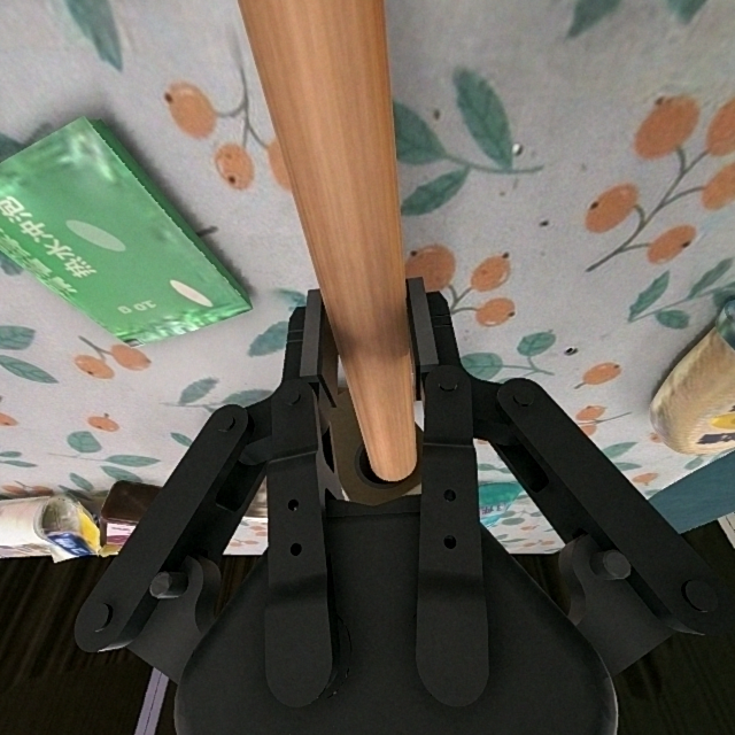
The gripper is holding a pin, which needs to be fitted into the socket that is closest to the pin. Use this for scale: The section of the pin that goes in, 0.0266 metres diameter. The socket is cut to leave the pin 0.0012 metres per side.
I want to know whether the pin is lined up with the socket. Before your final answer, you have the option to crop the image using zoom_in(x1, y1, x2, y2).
zoom_in(280, 350, 440, 510)
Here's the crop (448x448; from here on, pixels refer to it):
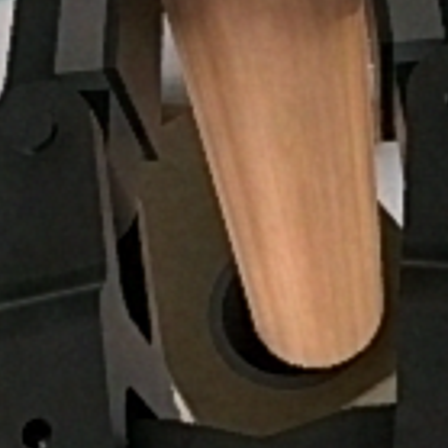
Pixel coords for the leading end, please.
[317, 306]
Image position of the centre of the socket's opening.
[291, 306]
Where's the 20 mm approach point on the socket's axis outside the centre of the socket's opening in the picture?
[280, 260]
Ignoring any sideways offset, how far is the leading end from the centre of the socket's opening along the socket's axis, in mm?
2.8 mm
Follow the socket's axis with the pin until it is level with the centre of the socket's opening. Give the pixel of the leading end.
[318, 312]
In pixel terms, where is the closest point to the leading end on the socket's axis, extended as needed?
[289, 300]
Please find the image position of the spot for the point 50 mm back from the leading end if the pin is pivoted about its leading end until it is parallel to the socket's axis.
[292, 171]
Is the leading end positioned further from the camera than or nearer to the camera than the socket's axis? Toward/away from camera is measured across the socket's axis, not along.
Nearer
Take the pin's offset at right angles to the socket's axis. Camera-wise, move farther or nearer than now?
Farther
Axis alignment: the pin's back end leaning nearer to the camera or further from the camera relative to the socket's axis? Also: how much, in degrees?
Further, 2°
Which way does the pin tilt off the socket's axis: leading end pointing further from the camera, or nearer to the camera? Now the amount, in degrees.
Nearer, 2°
